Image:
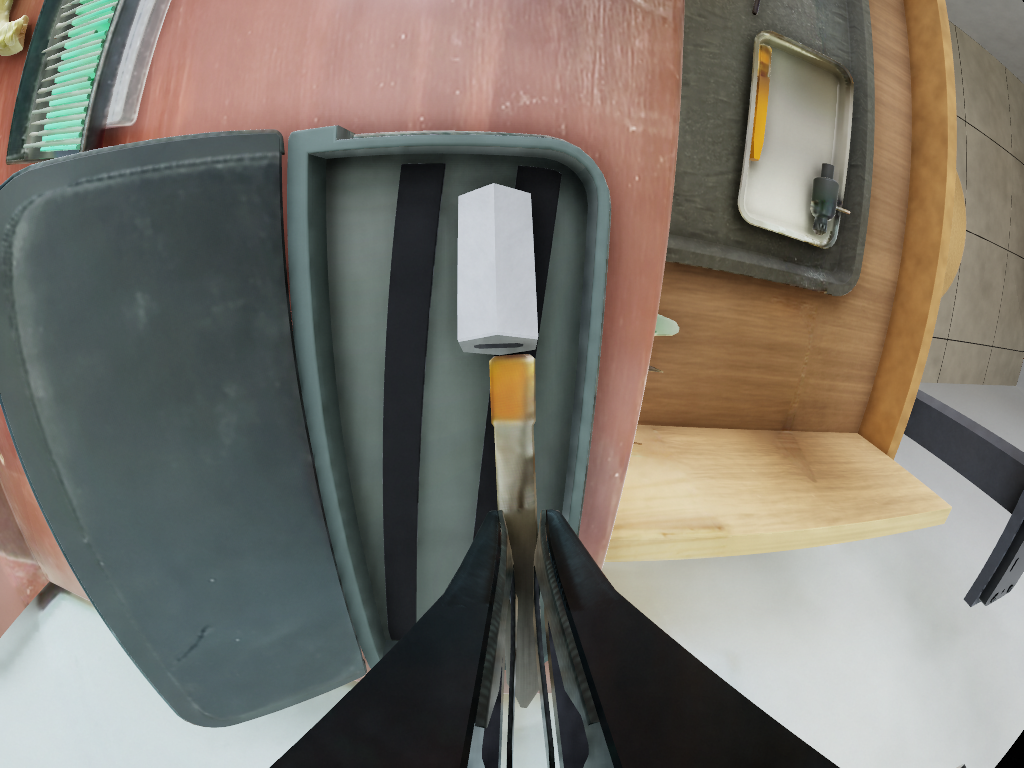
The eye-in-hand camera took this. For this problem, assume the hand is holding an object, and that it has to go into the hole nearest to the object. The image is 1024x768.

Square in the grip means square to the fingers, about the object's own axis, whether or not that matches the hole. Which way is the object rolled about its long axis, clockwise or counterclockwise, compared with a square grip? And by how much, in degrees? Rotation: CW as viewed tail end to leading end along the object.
counterclockwise, 16°
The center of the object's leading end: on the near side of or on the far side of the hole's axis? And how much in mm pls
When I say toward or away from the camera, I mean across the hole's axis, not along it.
far side, 0.5 mm
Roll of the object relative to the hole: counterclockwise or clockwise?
counterclockwise
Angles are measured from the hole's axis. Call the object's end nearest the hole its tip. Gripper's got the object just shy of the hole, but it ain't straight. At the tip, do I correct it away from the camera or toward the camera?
Away
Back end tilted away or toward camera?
away
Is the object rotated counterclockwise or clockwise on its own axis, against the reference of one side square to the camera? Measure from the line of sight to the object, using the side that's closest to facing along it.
counterclockwise
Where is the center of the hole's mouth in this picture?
(498, 345)
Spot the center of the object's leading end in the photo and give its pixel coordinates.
(512, 355)
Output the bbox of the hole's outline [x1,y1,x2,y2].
[473, 343, 523, 348]
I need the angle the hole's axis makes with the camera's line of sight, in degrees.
77°
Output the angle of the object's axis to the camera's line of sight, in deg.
84°
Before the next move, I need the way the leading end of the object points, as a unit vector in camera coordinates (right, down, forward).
[-0.04, -1.00, 0.05]
